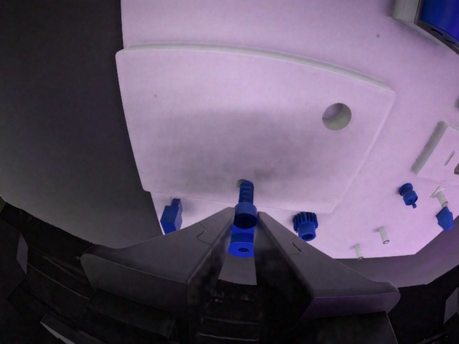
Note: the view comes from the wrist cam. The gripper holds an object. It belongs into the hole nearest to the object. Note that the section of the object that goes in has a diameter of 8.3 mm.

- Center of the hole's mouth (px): (242, 184)
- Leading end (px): (247, 186)
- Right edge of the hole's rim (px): (249, 184)
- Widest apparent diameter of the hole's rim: 14 px
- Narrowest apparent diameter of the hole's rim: 9 px
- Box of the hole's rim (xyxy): [236, 179, 249, 188]
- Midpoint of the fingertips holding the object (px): (247, 215)
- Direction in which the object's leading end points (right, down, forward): [0.09, -0.58, 0.81]
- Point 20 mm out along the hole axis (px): (240, 208)
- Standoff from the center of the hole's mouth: 10 mm
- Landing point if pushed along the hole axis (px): (247, 175)

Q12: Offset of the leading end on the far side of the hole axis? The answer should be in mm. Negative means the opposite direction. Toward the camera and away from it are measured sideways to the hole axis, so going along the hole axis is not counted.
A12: -9

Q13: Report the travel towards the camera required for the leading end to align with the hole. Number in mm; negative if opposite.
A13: -9

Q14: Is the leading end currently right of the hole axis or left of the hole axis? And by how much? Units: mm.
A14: Right, 3 mm

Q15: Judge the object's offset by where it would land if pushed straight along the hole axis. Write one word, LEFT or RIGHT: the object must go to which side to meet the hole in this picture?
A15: LEFT

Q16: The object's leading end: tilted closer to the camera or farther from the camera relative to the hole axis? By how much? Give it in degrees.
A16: Farther, 7°

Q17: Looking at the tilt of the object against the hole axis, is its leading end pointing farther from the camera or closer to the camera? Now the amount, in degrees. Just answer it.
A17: Farther, 7°
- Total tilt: 7°
